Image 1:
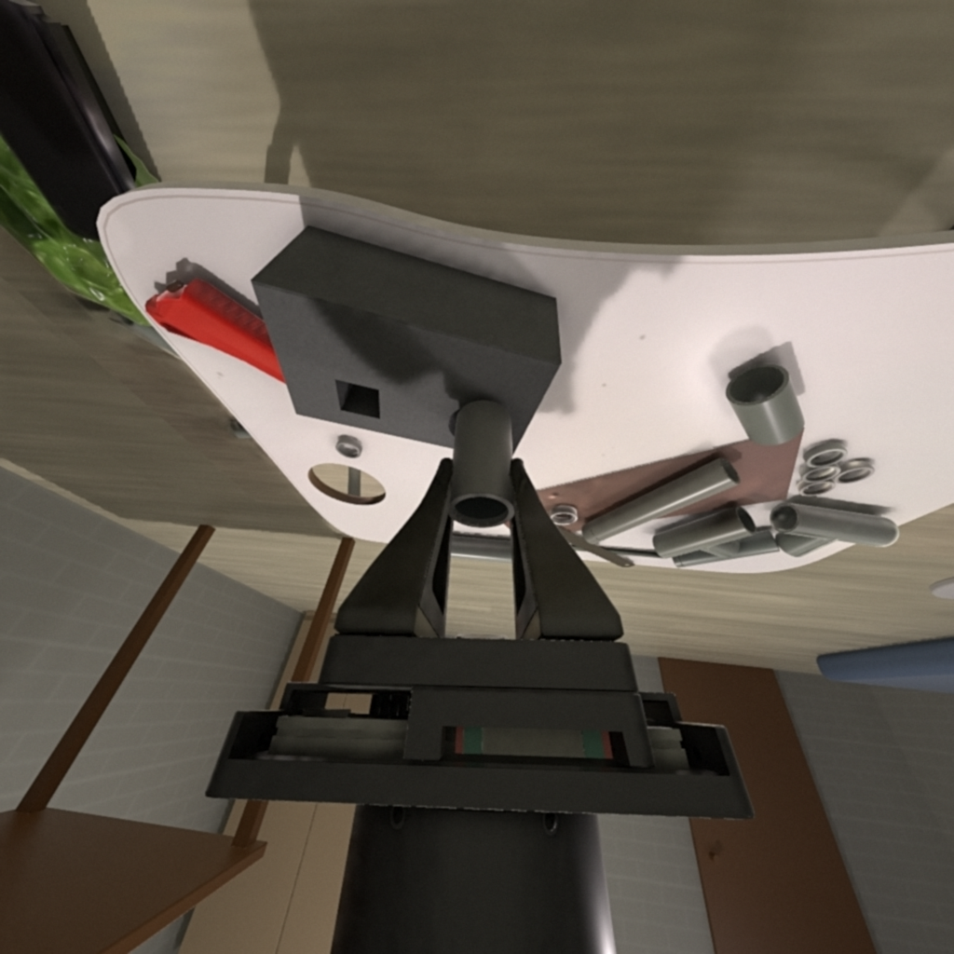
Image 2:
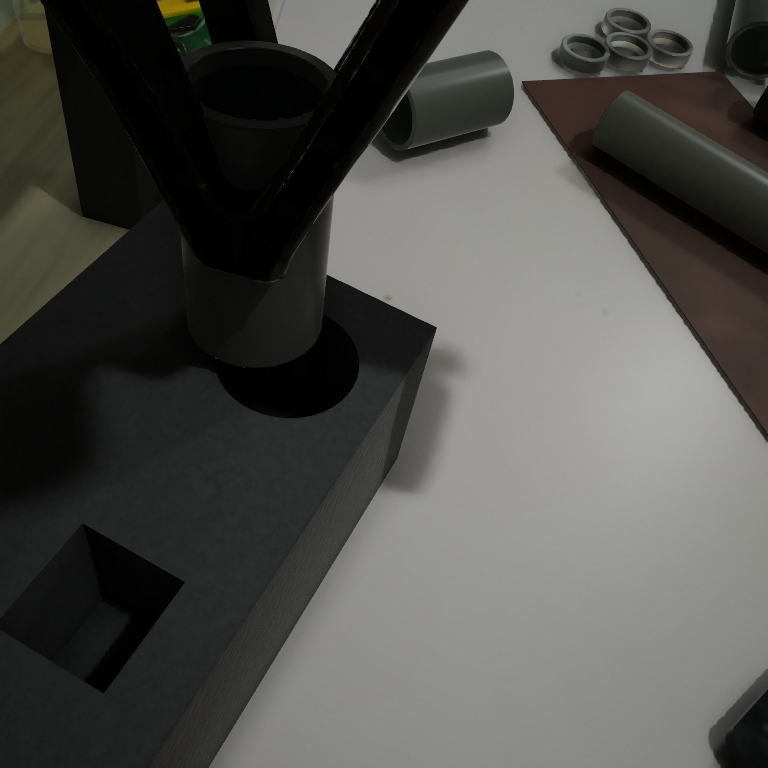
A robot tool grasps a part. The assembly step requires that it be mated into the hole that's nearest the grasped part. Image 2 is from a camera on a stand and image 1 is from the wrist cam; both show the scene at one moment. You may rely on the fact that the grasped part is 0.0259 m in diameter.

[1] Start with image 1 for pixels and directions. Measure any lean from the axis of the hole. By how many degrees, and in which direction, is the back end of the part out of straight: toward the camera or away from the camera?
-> 2.7°, toward the camera
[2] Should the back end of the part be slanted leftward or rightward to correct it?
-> It should be slanted leftward.
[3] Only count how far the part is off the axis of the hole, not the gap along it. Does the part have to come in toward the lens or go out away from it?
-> out
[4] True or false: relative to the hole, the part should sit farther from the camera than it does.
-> True
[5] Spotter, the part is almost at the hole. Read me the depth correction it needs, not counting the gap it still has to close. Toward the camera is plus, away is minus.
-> -8.5 mm
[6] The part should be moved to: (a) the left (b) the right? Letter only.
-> a
